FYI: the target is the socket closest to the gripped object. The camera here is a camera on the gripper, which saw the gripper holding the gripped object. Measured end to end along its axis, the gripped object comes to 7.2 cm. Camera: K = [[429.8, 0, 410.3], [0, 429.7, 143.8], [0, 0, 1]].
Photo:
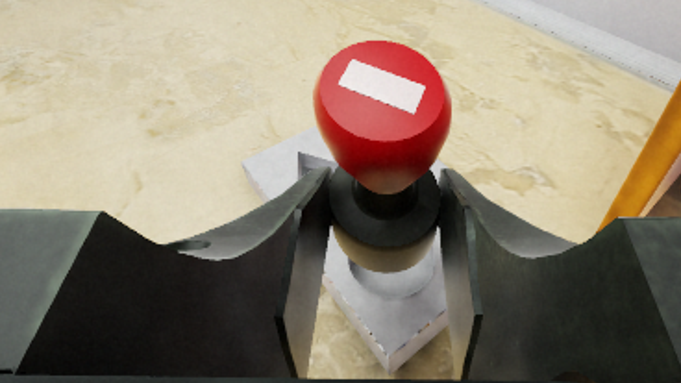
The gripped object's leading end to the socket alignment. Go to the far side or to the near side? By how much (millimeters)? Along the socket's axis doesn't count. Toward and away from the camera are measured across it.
far side, 10 mm
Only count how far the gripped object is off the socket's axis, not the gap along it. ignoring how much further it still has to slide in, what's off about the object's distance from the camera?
it's too close
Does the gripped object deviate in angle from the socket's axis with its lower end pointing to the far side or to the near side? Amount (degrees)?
far side, 11.3°
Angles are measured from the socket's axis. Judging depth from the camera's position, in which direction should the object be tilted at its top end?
Away from the camera's position
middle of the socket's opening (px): (391, 255)
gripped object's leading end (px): (384, 221)
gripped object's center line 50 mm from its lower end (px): (378, 143)
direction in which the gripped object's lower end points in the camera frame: [-0.02, 0.57, 0.82]
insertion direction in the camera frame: [-0.01, 0.72, 0.70]
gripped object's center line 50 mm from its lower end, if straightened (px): (378, 116)
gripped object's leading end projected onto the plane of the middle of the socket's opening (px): (387, 275)
